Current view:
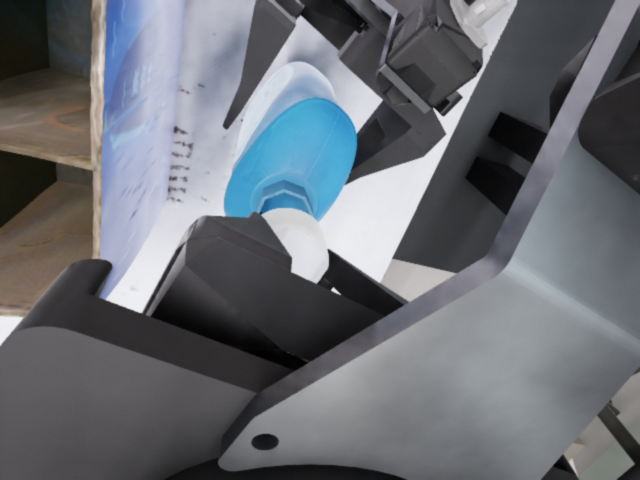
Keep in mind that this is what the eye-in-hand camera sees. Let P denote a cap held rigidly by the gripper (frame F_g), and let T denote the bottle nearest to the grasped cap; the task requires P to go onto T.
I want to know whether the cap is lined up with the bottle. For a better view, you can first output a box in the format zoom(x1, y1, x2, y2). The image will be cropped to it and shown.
zoom(220, 140, 370, 290)
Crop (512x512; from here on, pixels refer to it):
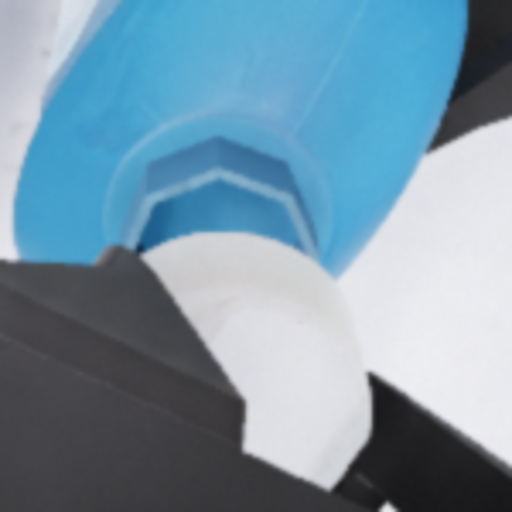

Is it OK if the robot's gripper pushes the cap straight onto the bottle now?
Yes. It's lined up and straight, so push it straight on.
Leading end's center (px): [223, 352]
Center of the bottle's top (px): [220, 261]
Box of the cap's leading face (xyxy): [86, 231, 356, 462]
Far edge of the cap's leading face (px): [228, 463]
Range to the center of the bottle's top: 17.9 cm
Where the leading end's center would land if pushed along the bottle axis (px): [218, 257]
